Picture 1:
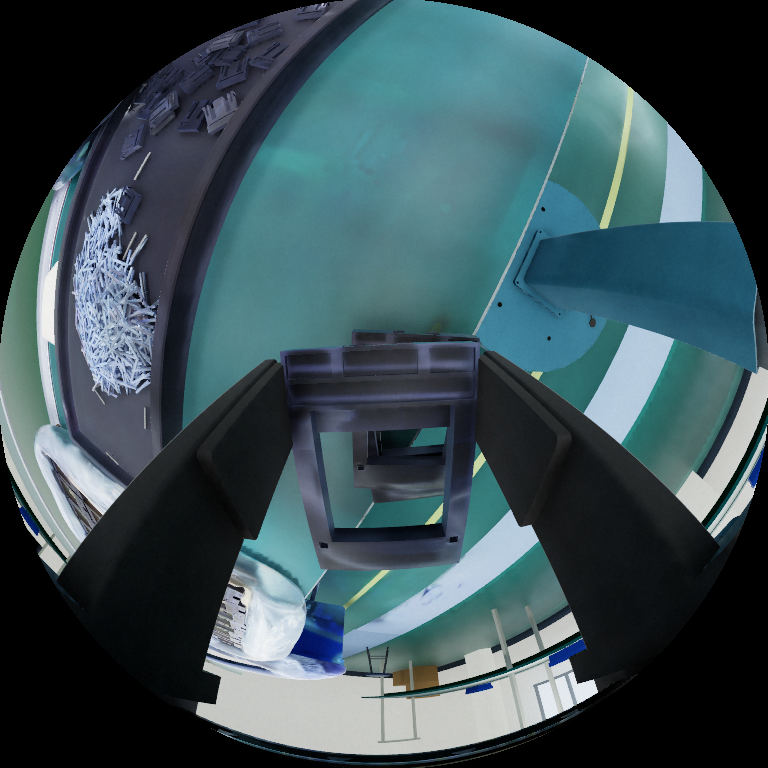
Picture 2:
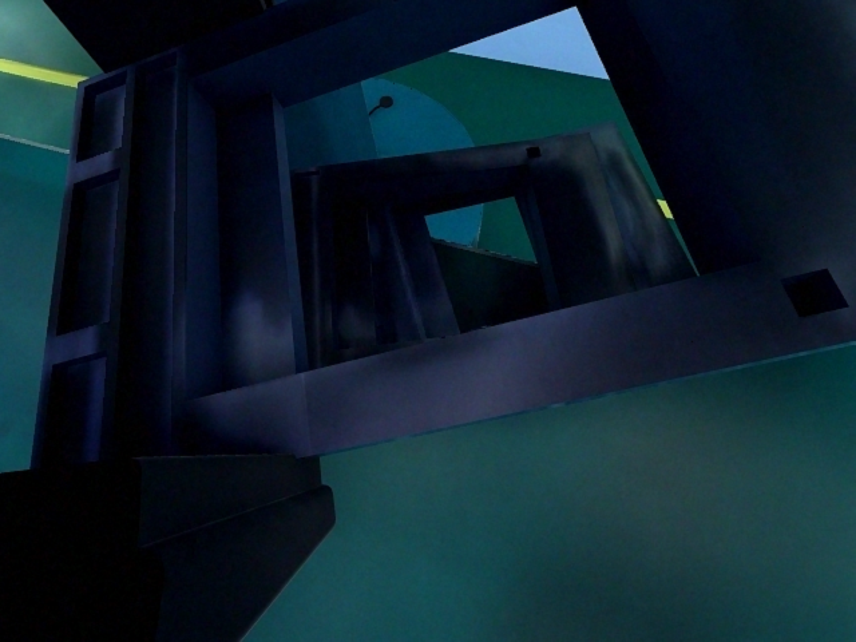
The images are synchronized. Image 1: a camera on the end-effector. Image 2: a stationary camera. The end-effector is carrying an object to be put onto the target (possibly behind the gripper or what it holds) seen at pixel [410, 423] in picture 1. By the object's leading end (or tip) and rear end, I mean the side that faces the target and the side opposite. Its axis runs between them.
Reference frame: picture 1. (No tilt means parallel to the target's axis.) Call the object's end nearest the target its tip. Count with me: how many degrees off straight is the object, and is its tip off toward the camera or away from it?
9 degrees, away from the camera.
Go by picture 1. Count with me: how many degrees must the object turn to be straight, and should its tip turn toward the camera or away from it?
9 degrees, toward the camera.
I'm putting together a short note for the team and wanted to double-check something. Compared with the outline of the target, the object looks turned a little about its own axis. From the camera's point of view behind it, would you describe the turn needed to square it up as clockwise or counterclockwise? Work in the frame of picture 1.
Clockwise
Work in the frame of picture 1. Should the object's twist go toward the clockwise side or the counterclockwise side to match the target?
clockwise
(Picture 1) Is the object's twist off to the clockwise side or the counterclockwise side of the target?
counterclockwise
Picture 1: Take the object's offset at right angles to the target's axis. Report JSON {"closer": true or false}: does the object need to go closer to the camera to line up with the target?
{"closer": false}
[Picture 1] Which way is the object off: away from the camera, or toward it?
toward
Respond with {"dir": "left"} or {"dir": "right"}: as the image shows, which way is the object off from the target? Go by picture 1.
{"dir": "left"}
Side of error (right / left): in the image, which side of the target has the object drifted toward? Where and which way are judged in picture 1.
Left
